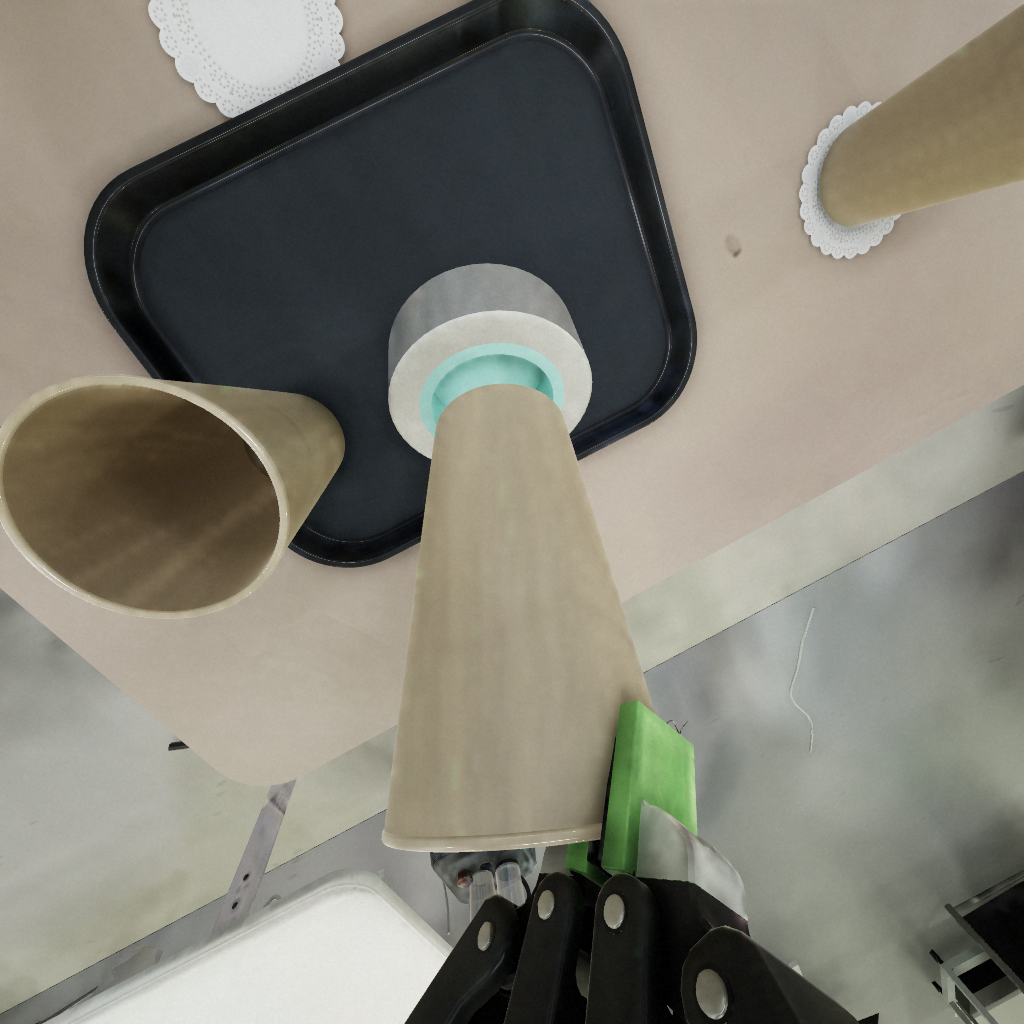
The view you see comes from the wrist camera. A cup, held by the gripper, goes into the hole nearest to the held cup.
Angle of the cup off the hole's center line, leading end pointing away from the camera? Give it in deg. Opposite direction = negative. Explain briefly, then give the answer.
If it were straight, the cup would be seen about 47° from end-on
It's seen about 46° from end-on
Its rear end leans 47 - 46 = 1° toward the camera, so its leading end points away from the camera
Answer: 1
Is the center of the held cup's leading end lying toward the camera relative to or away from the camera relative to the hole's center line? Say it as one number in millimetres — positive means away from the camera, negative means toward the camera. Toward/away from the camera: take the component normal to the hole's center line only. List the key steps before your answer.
Leading end at (500, 431), hole at (493, 407)
Gap along the axis ≈ 32.7 mm
Pushed straight in, it lands at (492, 388)
Its miss has a component of 18.2 px toward the camera
Scale that way ≈ 1.34 px/mm
Offset = 18.2 / 1.34 = 13.6 mm
Answer: -13.6
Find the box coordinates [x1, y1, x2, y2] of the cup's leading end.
[437, 381, 562, 471]
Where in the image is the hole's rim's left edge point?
(433, 418)
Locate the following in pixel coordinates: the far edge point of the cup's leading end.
(508, 470)
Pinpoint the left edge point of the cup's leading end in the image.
(439, 440)
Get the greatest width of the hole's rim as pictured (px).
123
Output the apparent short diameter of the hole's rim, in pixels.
92
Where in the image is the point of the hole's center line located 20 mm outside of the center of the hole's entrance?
(498, 432)
